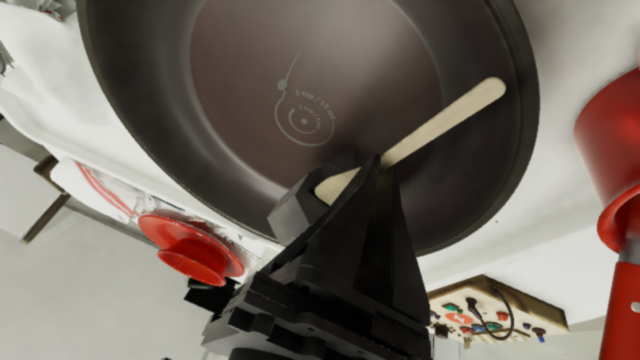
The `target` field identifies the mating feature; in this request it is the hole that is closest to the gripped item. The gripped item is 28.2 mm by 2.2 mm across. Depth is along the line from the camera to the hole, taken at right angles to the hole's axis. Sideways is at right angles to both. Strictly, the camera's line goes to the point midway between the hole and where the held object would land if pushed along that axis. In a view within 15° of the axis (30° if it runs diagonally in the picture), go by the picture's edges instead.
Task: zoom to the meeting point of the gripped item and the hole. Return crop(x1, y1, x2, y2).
crop(260, 120, 430, 290)
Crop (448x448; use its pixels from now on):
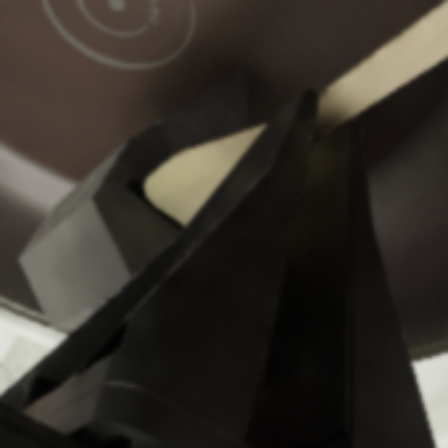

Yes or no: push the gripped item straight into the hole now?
No. Twist the gripped item 7° clockwise, as seen from its rear end. Then push it straight in.
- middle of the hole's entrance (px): (169, 214)
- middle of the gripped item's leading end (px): (173, 215)
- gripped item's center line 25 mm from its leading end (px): (225, 179)
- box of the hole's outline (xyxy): [125, 176, 212, 253]
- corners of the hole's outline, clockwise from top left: (131, 176), (212, 241), (206, 253), (125, 187)
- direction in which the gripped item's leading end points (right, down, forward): [-0.52, 0.43, 0.74]
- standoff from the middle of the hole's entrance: 0.9 mm
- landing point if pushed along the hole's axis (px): (171, 216)
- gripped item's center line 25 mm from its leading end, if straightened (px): (225, 180)
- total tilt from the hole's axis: 1°
